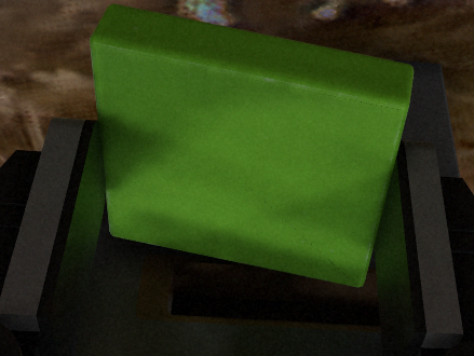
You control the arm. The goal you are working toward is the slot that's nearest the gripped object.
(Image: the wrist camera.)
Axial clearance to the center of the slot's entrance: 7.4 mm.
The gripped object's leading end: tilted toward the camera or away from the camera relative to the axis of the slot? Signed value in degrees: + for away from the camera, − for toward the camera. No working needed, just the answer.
1
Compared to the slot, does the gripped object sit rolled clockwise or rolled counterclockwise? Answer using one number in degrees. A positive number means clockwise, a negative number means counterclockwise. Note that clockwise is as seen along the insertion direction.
10
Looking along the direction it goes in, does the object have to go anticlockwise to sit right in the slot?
Yes
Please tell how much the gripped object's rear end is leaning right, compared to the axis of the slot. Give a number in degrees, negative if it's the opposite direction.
0
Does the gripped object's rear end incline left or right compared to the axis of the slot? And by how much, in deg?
0°
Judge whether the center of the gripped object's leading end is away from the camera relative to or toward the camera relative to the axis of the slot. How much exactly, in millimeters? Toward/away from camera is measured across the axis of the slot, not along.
away, 4 mm
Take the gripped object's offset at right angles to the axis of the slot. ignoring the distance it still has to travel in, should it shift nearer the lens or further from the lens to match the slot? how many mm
nearer the lens, 4 mm
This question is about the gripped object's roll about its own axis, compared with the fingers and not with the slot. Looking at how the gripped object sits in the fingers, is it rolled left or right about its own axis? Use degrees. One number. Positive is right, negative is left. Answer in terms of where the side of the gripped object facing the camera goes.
-10
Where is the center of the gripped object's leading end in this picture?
x=240, y=243
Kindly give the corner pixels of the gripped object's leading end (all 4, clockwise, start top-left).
x=125, y=198, x=369, y=249, x=362, y=291, x=108, y=237
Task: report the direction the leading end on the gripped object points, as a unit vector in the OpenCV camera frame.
[-0.12, 0.69, 0.72]
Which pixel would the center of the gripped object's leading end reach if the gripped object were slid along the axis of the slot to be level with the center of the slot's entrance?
x=238, y=266
